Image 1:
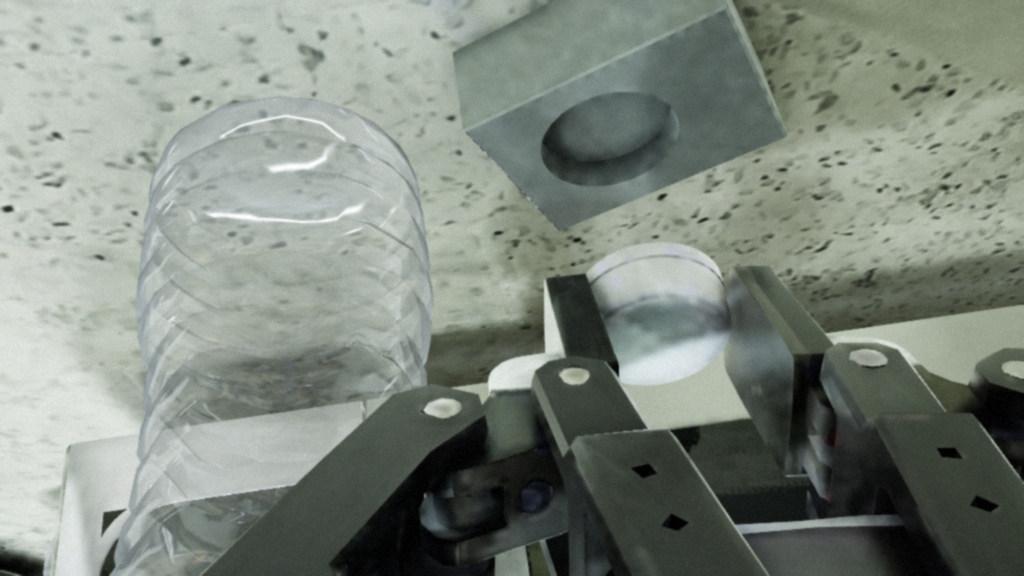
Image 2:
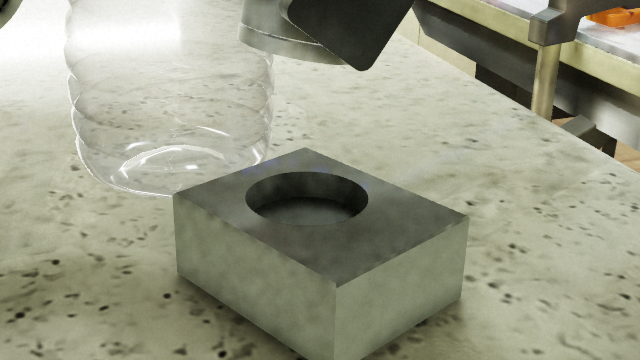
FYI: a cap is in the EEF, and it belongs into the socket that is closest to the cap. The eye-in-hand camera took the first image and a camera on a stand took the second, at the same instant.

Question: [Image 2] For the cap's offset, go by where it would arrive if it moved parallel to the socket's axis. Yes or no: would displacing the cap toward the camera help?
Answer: No
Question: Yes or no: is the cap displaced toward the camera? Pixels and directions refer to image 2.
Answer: Yes
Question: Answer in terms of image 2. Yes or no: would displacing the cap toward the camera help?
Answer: No
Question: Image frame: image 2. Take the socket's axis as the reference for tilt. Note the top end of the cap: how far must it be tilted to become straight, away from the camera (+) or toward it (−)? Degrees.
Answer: -5.6°
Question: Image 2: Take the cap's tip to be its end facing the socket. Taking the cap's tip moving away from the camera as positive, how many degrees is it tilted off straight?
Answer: -5.6°
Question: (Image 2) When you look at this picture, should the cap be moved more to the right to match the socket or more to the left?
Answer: right
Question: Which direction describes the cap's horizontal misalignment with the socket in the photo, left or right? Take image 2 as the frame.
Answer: Left
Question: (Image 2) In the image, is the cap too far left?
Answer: Yes
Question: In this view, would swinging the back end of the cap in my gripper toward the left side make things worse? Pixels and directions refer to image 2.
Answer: No
